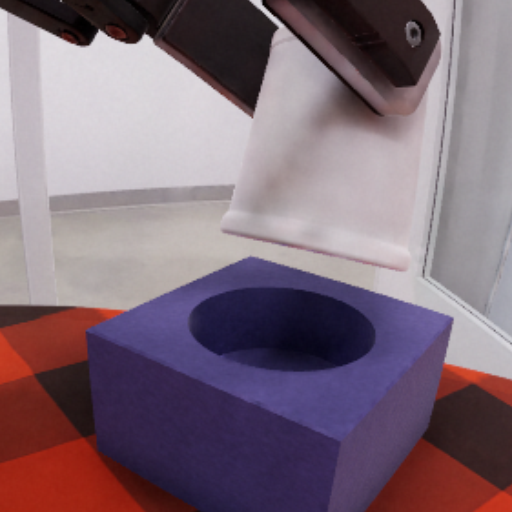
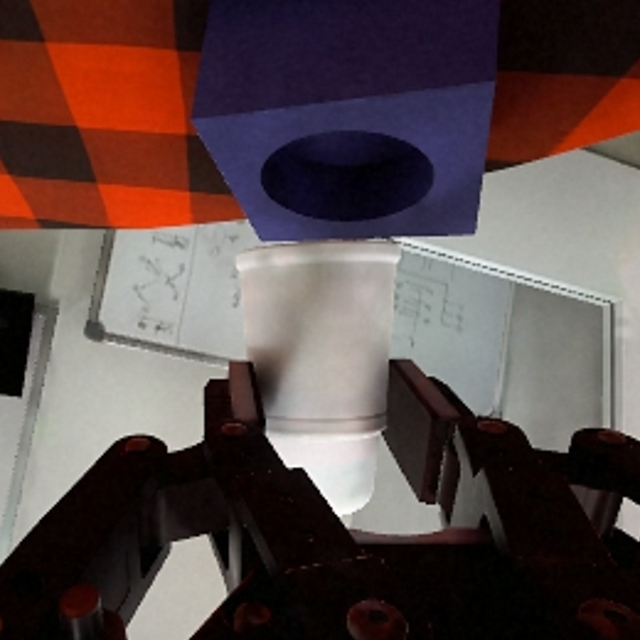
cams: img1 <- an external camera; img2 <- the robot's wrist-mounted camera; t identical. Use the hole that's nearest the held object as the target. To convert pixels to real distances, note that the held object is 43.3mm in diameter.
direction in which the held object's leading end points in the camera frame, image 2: [-0.03, -1.00, -0.08]
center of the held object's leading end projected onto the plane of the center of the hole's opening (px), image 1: (306, 328)
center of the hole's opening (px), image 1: (282, 323)
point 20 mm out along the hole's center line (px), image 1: (288, 244)
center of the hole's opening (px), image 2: (343, 181)
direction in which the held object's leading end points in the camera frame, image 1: [-0.19, 0.96, 0.21]
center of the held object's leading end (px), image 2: (315, 250)
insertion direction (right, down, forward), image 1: [-0.01, 0.87, 0.50]
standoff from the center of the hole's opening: 19 mm
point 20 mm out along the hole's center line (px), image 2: (336, 249)
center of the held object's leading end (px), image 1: (313, 251)
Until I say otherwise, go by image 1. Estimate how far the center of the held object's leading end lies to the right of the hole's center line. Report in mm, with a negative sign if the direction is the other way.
+6
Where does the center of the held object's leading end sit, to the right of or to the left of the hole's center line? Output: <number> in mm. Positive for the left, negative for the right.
-6
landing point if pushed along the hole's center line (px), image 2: (322, 185)
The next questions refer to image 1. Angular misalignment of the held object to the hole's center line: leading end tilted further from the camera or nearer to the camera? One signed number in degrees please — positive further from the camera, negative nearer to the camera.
-19
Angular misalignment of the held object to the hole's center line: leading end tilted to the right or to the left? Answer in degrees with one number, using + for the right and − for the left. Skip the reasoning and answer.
-7
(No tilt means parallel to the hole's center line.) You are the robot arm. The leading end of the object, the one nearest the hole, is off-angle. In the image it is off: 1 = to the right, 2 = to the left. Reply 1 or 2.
2
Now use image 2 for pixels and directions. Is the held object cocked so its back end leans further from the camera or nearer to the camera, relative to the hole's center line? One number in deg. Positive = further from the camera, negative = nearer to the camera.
+19
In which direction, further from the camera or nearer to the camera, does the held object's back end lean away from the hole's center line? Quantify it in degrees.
further, 19°
